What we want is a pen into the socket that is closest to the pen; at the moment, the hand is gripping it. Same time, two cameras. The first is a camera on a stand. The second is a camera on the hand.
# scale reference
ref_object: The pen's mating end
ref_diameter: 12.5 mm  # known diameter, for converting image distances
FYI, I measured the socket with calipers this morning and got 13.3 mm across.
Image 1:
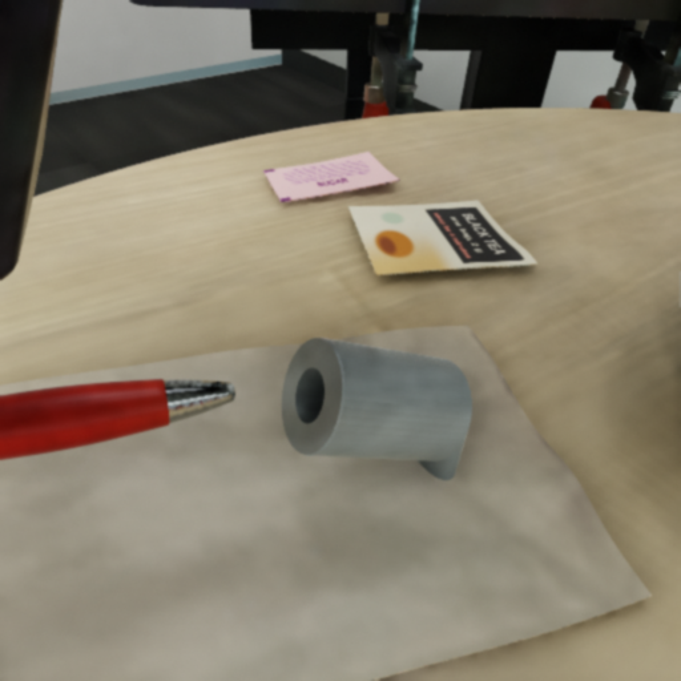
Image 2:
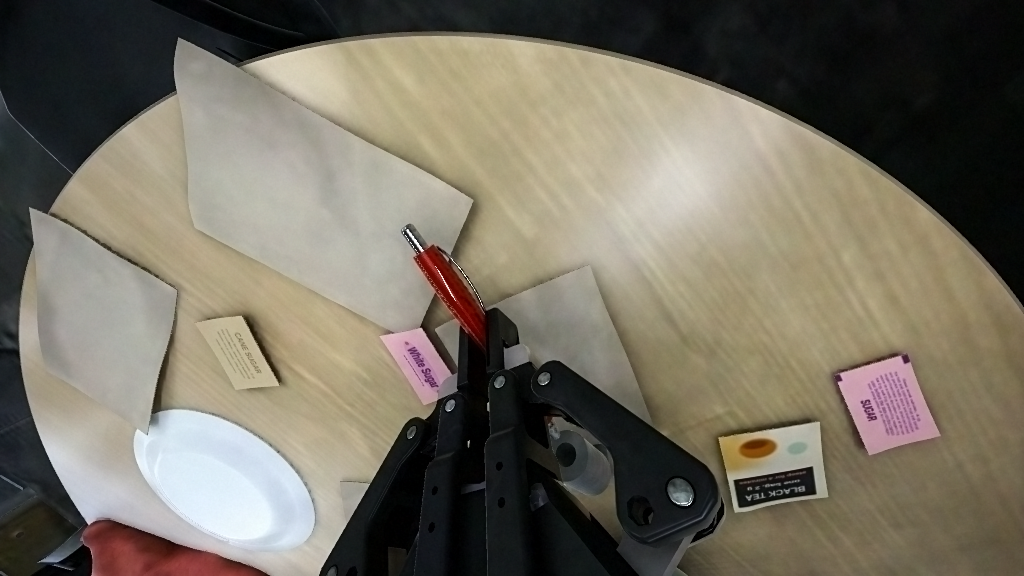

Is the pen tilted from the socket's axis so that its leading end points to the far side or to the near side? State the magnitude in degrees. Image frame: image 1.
14 degrees to the near side
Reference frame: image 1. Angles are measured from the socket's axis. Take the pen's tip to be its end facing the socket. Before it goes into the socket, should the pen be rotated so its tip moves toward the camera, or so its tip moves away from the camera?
It should be rotated so its tip moves away from the camera.
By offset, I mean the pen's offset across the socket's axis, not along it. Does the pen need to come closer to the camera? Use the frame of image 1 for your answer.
Yes.
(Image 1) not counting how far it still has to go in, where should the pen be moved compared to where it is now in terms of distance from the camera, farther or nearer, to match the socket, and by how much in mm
nearer, 5.4 mm
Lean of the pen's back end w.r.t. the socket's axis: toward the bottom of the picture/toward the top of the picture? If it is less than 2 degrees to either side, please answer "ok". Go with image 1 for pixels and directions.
Down
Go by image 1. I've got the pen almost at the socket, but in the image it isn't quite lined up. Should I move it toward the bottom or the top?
top
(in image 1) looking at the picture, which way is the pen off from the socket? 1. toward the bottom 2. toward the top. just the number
1
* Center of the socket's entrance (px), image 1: (309, 395)
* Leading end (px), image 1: (234, 391)
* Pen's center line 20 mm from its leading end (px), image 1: (142, 405)
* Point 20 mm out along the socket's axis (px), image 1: (230, 387)
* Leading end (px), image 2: (557, 436)
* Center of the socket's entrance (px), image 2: (565, 454)
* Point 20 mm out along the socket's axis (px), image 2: (550, 444)
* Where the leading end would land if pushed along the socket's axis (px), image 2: (569, 445)
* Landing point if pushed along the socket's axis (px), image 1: (297, 397)
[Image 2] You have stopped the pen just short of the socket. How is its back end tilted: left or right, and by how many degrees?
Left, 2°
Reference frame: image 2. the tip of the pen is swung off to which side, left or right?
right
